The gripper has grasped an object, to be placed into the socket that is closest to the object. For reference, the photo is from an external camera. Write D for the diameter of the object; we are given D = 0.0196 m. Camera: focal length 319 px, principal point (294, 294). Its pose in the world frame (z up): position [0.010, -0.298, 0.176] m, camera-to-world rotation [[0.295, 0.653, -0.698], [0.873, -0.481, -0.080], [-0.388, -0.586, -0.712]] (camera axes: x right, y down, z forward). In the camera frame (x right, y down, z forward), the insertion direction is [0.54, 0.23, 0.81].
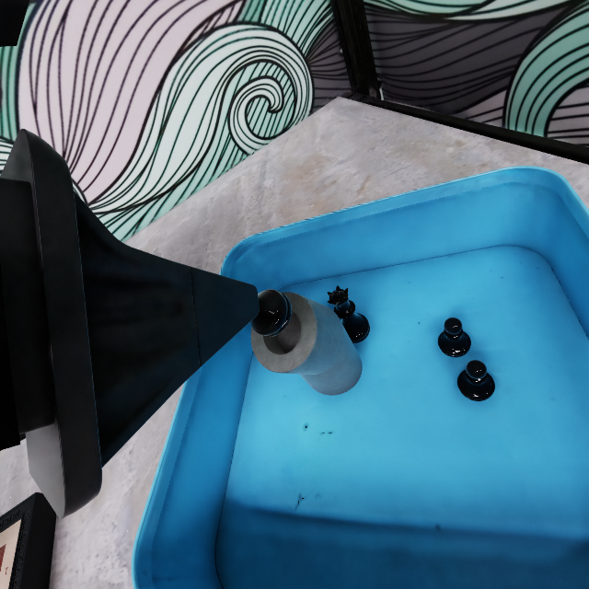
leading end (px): (275, 314)
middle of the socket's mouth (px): (281, 331)
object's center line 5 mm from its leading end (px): (266, 311)
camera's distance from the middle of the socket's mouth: 14.7 cm
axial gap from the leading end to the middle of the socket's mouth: 10.6 mm
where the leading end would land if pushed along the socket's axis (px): (288, 318)
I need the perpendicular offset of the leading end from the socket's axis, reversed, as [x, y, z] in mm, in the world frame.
[2.3, -5.9, -2.6]
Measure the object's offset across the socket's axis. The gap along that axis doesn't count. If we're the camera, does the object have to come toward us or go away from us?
away from us
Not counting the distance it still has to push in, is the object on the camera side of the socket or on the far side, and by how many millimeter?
On the camera side, 2.3 mm.
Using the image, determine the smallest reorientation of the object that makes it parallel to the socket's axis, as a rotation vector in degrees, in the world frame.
[-5, 6, 3]
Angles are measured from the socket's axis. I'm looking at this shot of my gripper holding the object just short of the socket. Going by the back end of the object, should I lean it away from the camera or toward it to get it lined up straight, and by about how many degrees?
Toward the camera, 8°
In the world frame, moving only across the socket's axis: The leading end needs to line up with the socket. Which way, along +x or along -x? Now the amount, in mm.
2.3 mm +x
